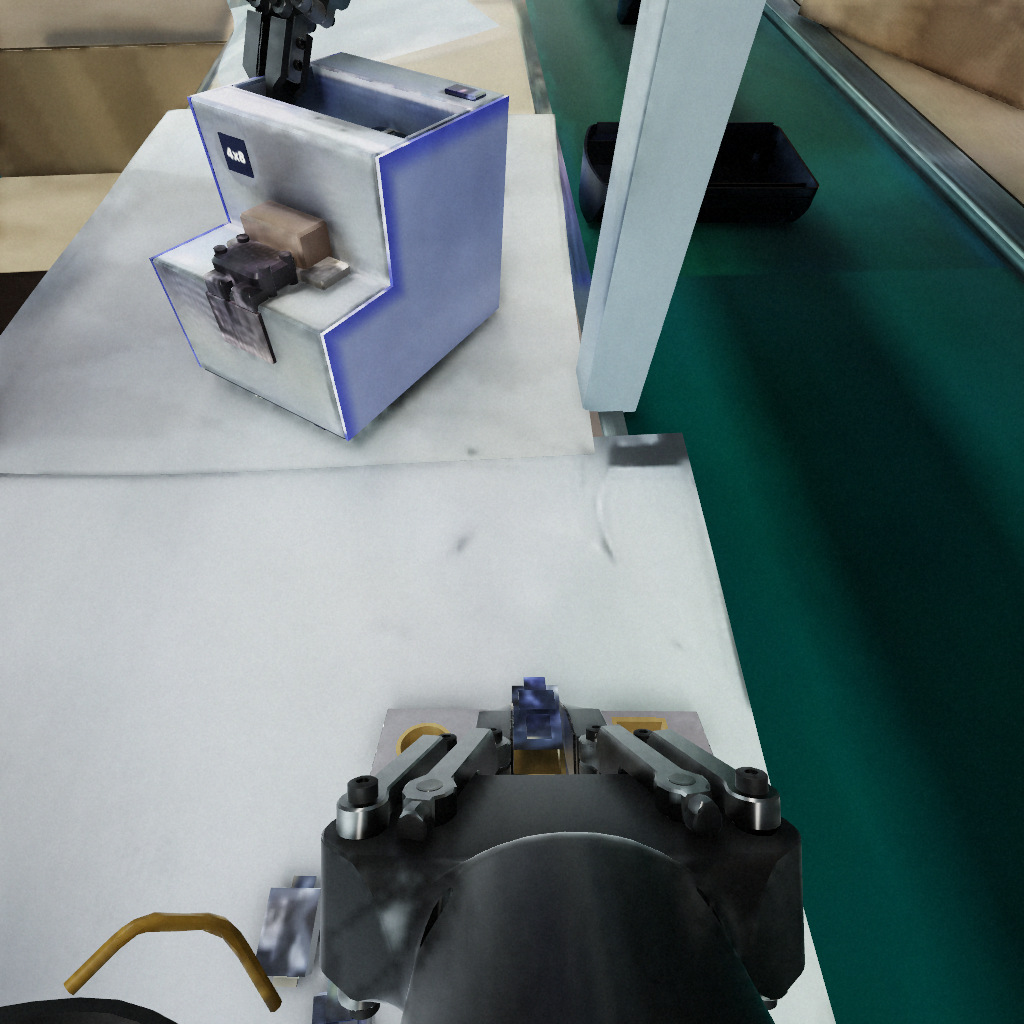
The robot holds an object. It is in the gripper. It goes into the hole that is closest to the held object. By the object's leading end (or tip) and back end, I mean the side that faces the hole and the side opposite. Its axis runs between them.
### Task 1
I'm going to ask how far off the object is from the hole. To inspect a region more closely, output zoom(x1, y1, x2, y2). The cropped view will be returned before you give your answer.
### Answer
zoom(430, 670, 580, 820)
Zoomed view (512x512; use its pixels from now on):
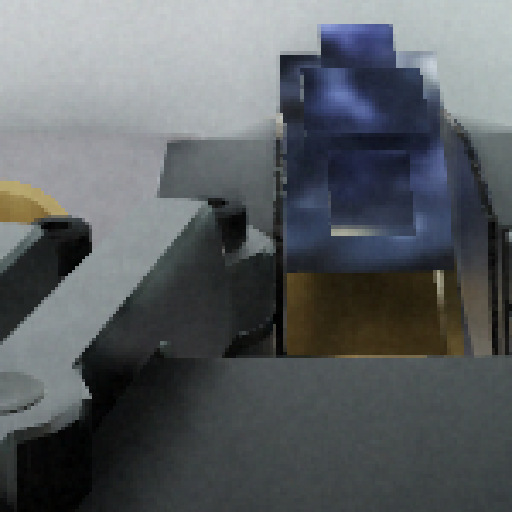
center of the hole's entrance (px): (358, 259)
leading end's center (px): (361, 187)
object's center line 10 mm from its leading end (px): (363, 118)
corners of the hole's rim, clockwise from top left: (277, 172), (433, 173), (448, 355), (276, 353)
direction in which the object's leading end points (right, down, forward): [-0.01, 0.93, 0.36]

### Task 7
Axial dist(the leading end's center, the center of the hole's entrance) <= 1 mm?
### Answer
no
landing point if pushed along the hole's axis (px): (358, 275)

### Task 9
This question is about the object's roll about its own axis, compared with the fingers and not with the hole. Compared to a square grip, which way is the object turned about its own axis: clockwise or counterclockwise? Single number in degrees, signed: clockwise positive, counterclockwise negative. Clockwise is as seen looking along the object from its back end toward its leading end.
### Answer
-1

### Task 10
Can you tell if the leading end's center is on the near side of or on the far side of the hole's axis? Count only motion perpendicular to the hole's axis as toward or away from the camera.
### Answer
near side

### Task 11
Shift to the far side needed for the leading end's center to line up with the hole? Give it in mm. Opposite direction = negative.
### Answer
+2.4

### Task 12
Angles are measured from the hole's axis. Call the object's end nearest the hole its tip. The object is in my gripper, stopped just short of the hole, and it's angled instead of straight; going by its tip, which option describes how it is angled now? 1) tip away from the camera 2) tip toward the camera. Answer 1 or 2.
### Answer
2

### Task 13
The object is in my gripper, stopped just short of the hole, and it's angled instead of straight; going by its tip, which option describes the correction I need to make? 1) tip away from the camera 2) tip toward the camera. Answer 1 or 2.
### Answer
1
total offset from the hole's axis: 2.4 mm
